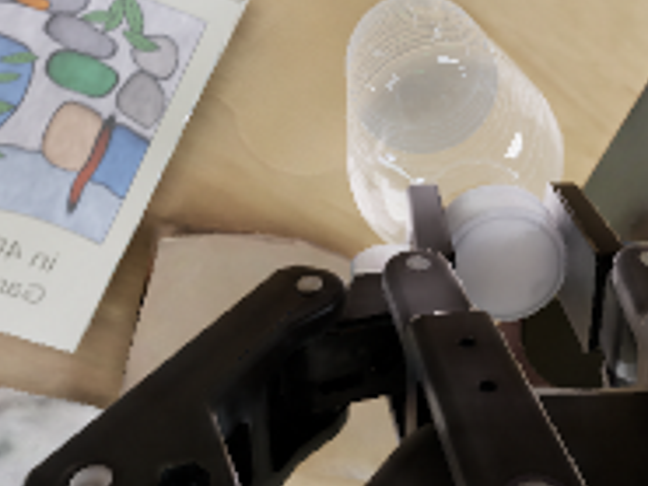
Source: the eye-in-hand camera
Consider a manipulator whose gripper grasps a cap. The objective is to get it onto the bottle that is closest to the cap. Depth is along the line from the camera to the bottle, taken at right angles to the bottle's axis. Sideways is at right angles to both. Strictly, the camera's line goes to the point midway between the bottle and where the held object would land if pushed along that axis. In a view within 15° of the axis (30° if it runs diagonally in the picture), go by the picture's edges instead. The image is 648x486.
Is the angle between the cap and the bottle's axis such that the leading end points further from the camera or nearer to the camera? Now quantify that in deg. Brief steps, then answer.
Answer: Leading end at [493, 242]
10 mm back along its center line: [502, 263]
If it were straight, that would be at [502, 263]
The difference has a component of 0.6 px nearer to the camera
At about 4.19 px/mm, that's 0.6 / 4.19 = 0.1 mm
Its rear end leans asin(0.1 / 10) = 1° that way, so its leading end points further from the camera
So: Further, 1°

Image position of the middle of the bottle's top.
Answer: [474, 213]

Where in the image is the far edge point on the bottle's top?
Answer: [494, 260]

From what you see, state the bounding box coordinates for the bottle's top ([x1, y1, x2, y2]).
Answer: [418, 160, 530, 263]

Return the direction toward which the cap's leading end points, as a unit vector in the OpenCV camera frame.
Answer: [-0.02, -0.31, 0.95]

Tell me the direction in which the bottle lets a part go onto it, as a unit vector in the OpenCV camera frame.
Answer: [-0.04, -0.31, 0.95]

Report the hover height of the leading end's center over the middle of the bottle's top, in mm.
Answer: 14.2 mm

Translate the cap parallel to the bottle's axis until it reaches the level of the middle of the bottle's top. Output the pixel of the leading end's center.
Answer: [482, 216]

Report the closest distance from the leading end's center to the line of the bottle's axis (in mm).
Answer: 2.2 mm
